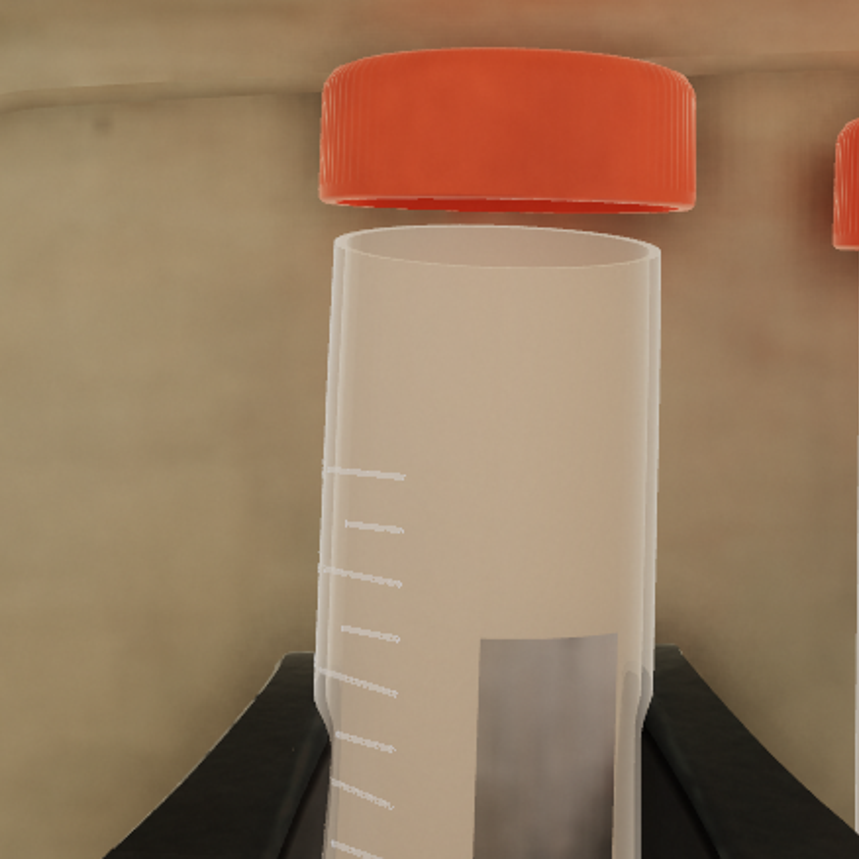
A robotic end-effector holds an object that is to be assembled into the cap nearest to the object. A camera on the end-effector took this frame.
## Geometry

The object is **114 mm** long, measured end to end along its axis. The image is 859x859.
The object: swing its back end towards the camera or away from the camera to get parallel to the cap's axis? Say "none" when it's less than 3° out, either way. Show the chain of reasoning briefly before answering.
If it were straight, the object would be seen about 90° from end-on
It's seen about 83° from end-on
Its back end leans 90 - 83 = 7° towards the camera, so its leading end points away from the camera
So: Away
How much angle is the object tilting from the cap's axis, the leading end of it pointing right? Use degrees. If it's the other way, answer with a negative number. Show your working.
Leading end at x=497, y=249
50 mm back along its center line: x=479, y=825
If it were straight, that would be at x=486, y=797
The difference has a component of 6.8 px left
At about 11.28 px/mm, that's 6.8 / 11.28 = 0.6 mm
Its back end leans asin(0.6 / 50) = 1° that way, so its leading end points right
So: +1
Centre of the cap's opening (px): x=506, y=206
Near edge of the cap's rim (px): x=507, y=198
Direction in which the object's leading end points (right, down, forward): [0.03, -0.99, 0.14]
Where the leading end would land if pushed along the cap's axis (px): x=498, y=205
